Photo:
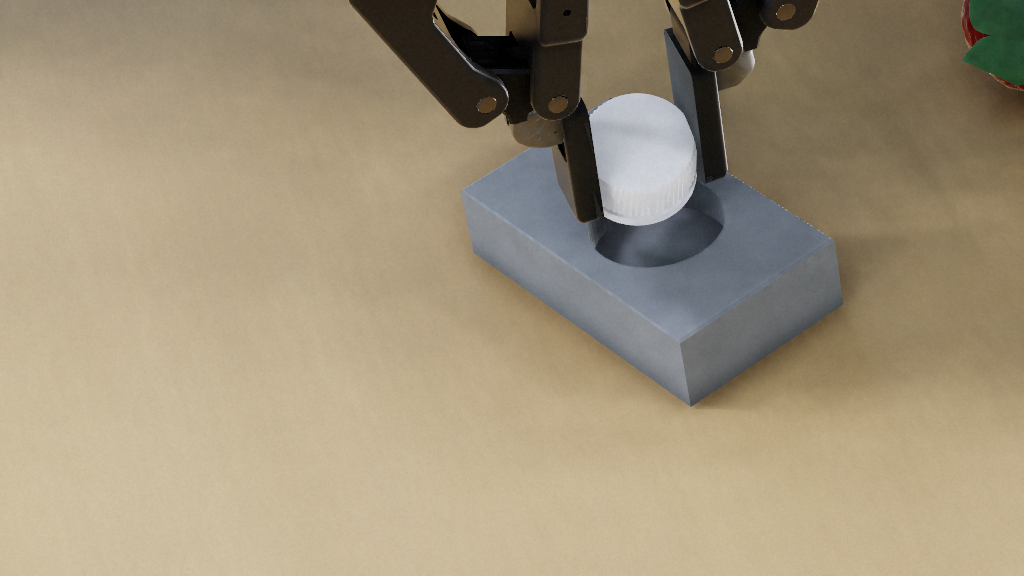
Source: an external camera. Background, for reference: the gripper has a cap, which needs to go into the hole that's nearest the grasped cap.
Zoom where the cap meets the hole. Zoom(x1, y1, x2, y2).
zoom(490, 10, 770, 290)
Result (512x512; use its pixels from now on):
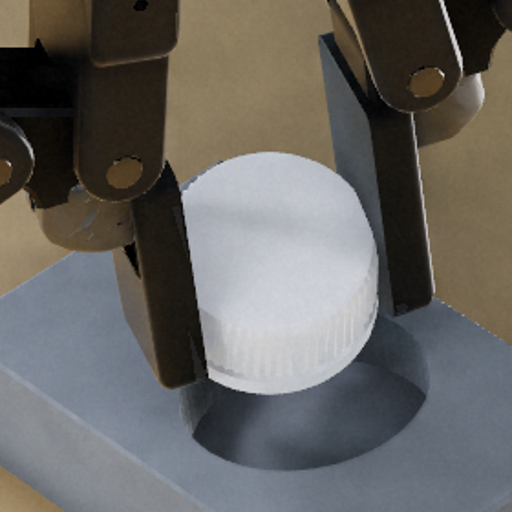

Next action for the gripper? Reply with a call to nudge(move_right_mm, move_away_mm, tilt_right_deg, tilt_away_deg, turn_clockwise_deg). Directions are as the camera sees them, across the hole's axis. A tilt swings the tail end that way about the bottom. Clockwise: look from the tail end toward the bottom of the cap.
nudge(2.8, -7.0, -6, 24, 0)

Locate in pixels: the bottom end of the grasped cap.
[268, 297]

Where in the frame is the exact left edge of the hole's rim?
[178, 409]

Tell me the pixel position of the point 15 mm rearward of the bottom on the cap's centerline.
[270, 247]

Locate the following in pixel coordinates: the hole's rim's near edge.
[318, 468]

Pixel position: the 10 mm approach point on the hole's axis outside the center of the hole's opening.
[294, 333]

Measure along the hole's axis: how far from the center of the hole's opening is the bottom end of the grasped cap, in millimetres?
11.7 mm

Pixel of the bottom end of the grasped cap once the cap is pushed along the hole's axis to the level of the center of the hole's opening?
[279, 360]

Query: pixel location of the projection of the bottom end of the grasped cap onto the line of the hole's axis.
[293, 324]

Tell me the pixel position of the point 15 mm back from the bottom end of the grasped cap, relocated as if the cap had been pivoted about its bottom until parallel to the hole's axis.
[254, 216]
